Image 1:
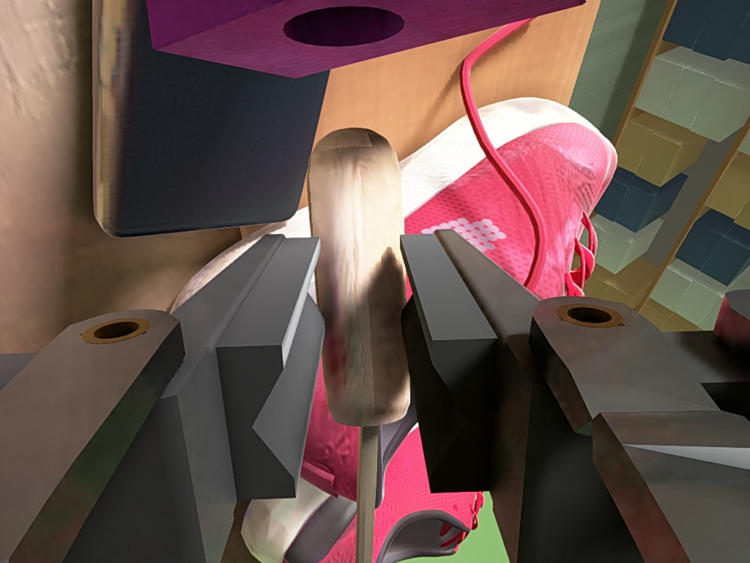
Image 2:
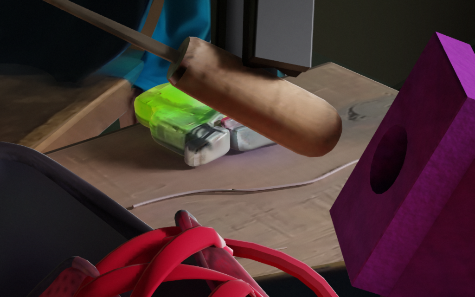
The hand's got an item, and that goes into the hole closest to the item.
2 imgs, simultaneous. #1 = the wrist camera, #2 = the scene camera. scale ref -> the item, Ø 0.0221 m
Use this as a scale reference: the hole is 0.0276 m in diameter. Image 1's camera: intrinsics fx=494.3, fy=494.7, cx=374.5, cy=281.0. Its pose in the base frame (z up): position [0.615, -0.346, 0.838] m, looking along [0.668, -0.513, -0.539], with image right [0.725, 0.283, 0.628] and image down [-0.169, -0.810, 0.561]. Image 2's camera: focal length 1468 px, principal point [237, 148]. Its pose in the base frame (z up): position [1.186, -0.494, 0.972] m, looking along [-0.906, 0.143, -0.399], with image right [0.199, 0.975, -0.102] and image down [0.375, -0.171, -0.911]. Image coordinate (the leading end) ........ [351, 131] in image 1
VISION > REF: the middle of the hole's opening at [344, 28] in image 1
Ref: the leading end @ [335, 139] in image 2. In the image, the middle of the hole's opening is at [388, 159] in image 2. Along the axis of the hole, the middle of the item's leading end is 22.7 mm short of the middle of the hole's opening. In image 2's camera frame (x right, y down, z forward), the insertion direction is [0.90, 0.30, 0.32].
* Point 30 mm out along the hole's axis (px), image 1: [353, 163]
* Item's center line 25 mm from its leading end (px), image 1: [357, 237]
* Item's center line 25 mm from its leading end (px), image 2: [278, 110]
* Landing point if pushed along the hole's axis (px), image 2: [388, 157]
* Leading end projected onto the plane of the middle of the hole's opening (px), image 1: [343, 28]
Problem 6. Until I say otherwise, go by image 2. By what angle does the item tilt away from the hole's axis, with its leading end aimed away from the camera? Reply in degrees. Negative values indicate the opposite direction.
-4
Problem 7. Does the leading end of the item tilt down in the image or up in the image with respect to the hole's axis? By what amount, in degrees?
8° down
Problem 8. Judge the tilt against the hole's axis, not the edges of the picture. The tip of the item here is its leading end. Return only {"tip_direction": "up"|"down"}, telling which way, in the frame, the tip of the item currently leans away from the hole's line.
{"tip_direction": "down"}
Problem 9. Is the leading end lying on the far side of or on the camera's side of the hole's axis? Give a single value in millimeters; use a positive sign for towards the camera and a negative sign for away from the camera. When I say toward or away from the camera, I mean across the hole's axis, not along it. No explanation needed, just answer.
0
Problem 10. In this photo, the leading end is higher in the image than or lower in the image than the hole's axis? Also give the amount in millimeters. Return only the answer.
0 mm
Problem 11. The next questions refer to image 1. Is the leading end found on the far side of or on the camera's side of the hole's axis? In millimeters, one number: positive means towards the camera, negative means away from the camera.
1
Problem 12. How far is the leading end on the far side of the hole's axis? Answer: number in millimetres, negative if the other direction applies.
-1
